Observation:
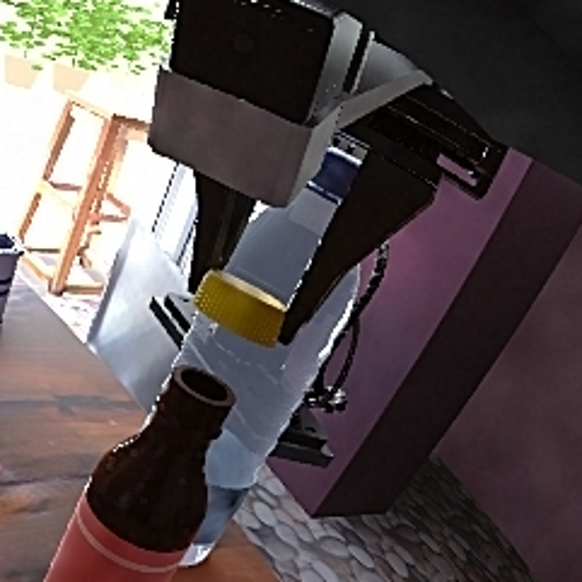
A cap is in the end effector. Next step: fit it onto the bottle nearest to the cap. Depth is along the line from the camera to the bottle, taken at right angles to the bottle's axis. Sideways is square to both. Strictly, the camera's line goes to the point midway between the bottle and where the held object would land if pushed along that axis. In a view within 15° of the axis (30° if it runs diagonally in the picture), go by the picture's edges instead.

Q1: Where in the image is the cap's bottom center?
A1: (233, 324)

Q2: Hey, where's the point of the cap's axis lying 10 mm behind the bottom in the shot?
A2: (245, 299)

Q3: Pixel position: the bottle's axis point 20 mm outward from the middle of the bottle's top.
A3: (226, 340)

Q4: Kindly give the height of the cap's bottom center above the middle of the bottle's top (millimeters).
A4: 27.5

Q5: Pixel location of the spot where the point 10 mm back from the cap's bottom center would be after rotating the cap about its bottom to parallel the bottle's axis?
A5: (245, 300)

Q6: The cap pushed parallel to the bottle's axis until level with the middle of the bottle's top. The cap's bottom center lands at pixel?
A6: (203, 387)

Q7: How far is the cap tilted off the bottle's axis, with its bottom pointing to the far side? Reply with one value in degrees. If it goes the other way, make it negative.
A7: -10

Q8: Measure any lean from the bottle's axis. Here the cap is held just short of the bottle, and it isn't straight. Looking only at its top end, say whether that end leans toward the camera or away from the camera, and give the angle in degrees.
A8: Away from the camera, 10°

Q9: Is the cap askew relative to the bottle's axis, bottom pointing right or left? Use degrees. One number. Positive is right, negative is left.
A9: -1
